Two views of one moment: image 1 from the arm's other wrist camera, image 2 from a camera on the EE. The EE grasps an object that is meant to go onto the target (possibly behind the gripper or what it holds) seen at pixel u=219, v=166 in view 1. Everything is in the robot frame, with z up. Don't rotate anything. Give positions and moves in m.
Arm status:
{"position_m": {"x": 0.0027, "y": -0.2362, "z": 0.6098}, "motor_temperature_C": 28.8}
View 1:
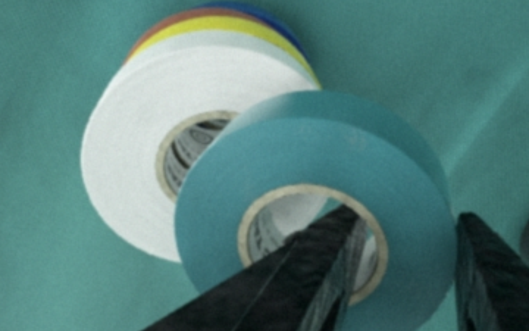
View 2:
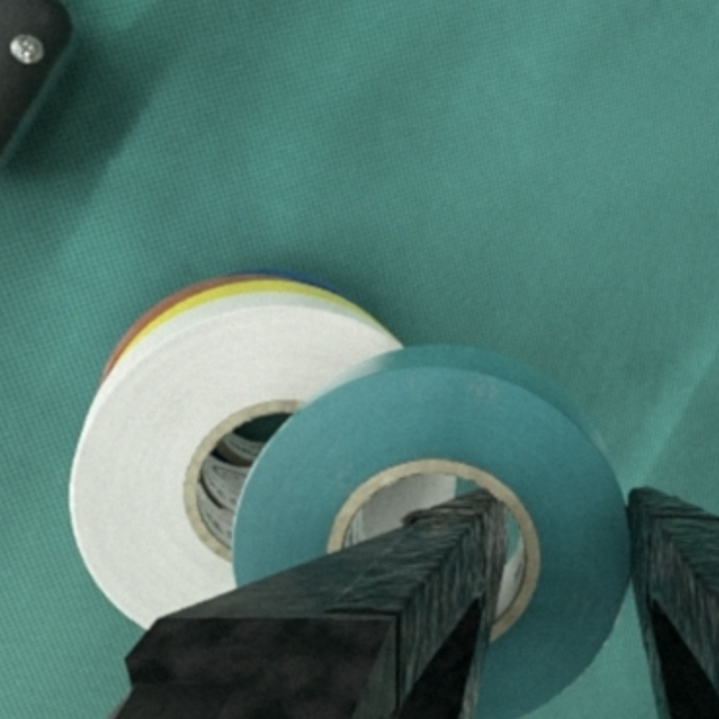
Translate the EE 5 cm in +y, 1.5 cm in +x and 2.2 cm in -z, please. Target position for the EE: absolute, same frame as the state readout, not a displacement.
{"x": 0.0177, "y": -0.1862, "z": 0.5878}
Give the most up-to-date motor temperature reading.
28.8 C
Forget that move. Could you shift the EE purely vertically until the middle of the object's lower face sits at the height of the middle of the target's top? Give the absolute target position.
{"x": 0.0027, "y": -0.2362, "z": 0.5859}
